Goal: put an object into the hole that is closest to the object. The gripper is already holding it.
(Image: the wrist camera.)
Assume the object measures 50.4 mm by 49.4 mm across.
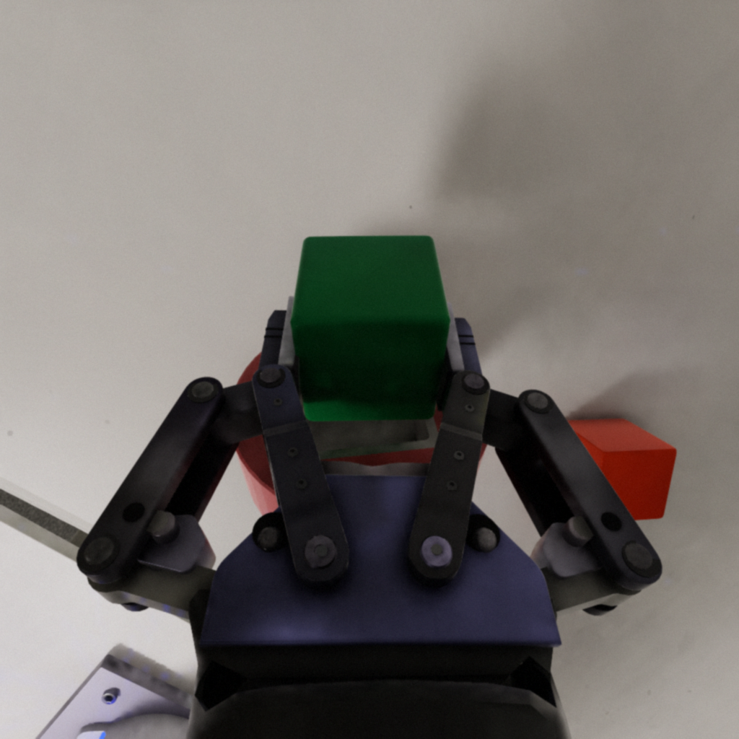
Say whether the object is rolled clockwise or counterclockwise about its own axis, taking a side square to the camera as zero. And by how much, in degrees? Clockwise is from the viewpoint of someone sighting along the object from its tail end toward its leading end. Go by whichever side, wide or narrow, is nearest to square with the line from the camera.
counterclockwise, 1.0 degrees
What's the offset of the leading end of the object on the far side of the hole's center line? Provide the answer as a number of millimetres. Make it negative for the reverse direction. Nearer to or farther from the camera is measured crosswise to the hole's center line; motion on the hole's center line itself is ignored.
+1
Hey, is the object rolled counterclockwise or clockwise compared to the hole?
clockwise
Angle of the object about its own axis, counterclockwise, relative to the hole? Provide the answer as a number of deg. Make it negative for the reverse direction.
-6.8
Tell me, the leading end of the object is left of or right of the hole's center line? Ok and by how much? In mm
right, 3 mm
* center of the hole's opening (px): (361, 397)
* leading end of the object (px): (369, 374)
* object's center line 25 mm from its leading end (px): (369, 329)
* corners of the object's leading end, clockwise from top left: (314, 334), (421, 333), (434, 422), (305, 423)
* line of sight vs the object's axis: 43.2 degrees
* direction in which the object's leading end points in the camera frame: [0.00, 0.69, 0.72]
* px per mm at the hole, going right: 2.3
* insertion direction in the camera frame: [-0.02, 0.70, 0.71]
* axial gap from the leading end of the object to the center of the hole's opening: 13 mm
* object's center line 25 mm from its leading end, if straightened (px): (370, 328)
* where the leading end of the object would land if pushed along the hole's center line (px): (368, 395)
